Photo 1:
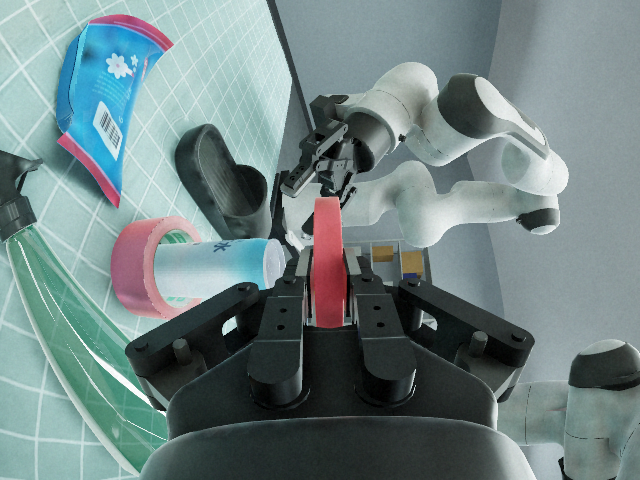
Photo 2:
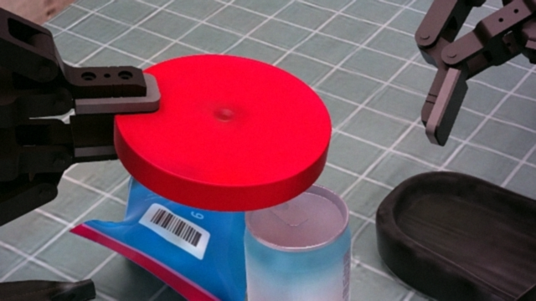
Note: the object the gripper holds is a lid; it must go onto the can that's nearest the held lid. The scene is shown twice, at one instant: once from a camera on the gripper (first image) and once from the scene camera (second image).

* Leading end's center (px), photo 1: (317, 269)
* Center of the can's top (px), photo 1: (276, 268)
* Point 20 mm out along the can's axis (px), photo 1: (300, 267)
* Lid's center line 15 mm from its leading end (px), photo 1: (339, 268)
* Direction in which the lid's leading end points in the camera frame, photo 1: [-1.00, 0.03, 0.03]
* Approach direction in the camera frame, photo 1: [-0.98, 0.05, 0.18]
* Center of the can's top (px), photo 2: (297, 213)
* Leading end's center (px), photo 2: (221, 140)
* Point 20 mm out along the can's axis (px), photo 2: (296, 180)
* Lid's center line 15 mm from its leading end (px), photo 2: (224, 114)
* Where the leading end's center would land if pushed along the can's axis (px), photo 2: (226, 210)
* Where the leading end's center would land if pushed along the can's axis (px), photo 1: (261, 270)

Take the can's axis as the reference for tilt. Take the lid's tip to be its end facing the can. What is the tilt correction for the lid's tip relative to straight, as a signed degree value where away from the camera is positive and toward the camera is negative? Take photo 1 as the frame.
+8.7°

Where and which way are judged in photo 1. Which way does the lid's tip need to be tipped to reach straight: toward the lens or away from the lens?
Away from the lens, by 8.7°.

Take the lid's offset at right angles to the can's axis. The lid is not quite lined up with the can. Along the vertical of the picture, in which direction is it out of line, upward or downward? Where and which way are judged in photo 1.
Downward

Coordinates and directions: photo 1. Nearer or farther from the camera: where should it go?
farther

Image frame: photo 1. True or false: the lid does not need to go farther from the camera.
False

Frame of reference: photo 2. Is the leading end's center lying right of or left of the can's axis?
Left

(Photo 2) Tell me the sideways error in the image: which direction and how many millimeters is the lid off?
Left, 33.3 mm
